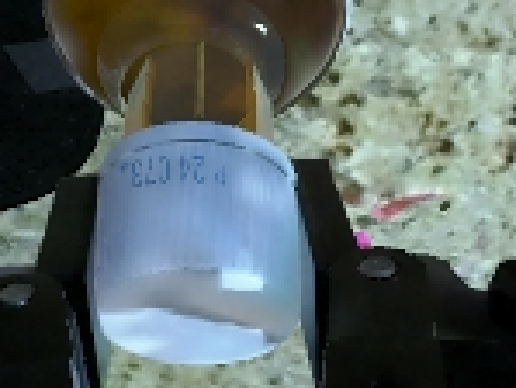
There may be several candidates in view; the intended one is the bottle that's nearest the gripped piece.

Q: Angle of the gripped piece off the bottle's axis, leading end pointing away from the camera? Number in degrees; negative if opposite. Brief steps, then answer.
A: Leading end at (197, 182)
20 mm back along its center line: (194, 296)
If it were straight, that would be at (193, 273)
The difference has a component of 26.3 px farther from the camera
At about 4.97 px/mm, that's 26.3 / 4.97 = 5.3 mm
Its back end leans asin(5.3 / 20) = 15° that way, so its leading end points closer to the camera
=> -15
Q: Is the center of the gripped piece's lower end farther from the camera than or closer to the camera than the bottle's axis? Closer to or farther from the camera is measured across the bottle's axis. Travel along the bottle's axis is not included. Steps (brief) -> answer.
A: Leading end at (197, 182), bottle at (196, 177)
Gap along the axis ≈ 7.2 mm
Pushed straight on, it lands at (198, 154)
Its miss has a component of 22.9 px closer to the camera
Scale that way ≈ 4.85 px/mm
Offset = 22.9 / 4.85 = 4.7 mm
=> Closer
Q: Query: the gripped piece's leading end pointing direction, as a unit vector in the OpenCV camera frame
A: [-0.01, -0.72, 0.69]
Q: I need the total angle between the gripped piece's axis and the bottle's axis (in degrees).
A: 15°
